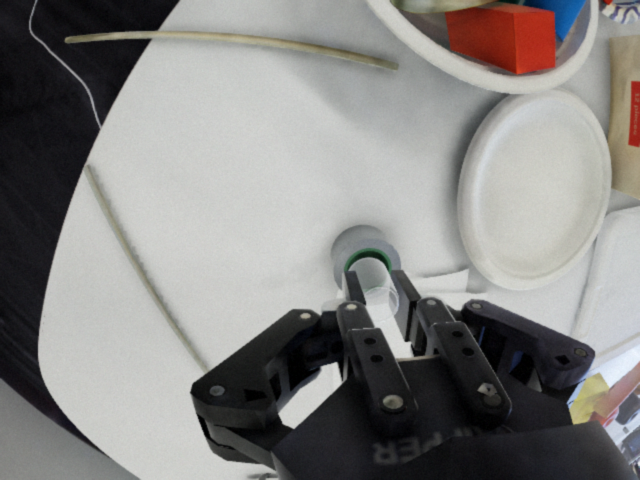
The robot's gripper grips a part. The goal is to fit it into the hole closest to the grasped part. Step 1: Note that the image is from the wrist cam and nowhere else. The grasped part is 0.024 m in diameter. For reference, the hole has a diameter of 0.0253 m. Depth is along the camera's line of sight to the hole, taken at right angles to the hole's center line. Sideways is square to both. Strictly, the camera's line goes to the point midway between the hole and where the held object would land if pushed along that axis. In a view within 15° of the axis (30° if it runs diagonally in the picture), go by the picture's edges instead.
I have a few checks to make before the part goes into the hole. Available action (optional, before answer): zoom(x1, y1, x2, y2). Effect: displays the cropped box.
zoom(310, 220, 420, 330)
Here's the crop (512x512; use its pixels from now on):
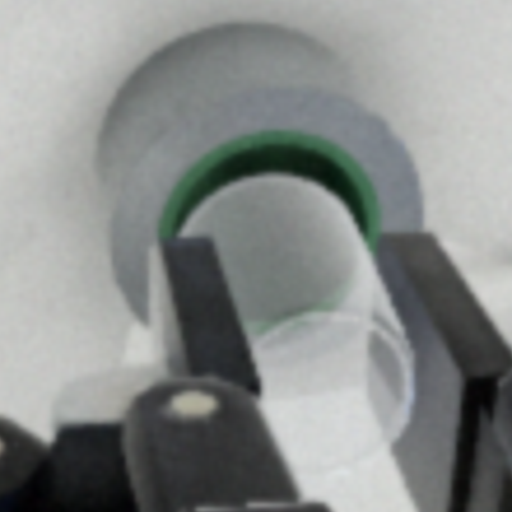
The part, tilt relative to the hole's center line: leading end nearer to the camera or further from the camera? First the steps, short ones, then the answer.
Leading end at (267, 265)
30 mm back along its center line: (314, 377)
If it were straight, that would be at (318, 397)
The difference has a component of 18.8 px nearer to the camera
At about 7.68 px/mm, that's 18.8 / 7.68 = 2.4 mm
Its tail end leans asin(2.4 / 30) = 5° that way, so its leading end points further from the camera
So: further
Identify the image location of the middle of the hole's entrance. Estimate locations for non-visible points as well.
(270, 235)
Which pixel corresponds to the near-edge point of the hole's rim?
(237, 152)
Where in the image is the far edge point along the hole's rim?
(301, 313)
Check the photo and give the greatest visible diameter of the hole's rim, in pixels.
198 px
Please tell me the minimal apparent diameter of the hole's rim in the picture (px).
172 px
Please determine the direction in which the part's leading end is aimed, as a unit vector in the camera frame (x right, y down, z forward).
[-0.03, -0.29, 0.96]
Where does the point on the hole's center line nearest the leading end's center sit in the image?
(281, 261)
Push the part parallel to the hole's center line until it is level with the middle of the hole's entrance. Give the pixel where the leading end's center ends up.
(257, 239)
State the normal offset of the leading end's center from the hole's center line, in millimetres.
1.8 mm
